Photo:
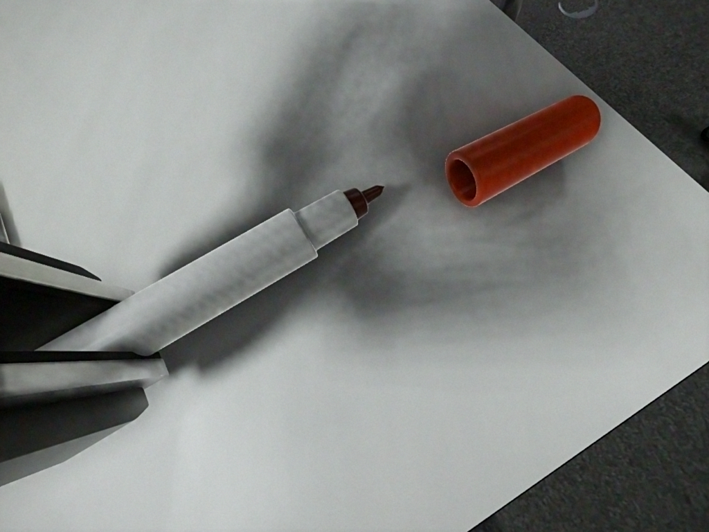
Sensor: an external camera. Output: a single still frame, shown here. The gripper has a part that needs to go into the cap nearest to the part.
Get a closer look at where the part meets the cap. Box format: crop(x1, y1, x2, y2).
crop(350, 20, 620, 290)
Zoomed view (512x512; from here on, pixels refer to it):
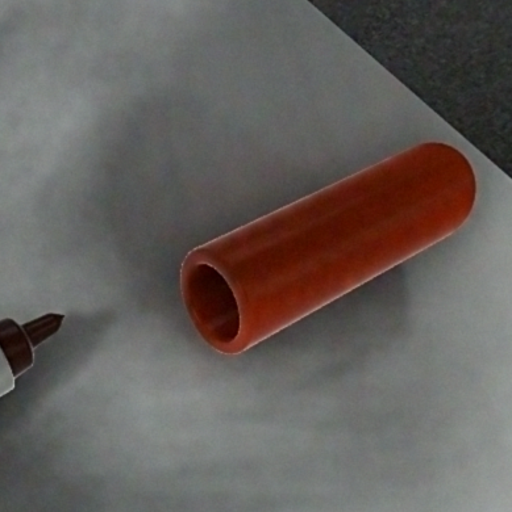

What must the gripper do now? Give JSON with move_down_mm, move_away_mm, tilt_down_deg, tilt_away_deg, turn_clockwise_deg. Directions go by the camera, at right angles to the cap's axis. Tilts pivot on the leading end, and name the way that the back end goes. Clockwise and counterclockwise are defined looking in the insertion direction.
{"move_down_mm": 8.3, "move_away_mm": -2.5, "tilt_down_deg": -3, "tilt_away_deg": 6, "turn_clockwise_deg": 0}

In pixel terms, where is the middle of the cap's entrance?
(210, 304)

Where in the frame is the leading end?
(65, 315)

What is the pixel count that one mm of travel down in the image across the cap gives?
6.9

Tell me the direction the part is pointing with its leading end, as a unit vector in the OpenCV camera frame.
[0.85, -0.51, 0.11]

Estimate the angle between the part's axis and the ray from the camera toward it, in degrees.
70

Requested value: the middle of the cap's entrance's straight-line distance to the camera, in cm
8.2 cm

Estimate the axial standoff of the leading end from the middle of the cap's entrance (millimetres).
19

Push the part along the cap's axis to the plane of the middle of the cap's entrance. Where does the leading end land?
(181, 256)
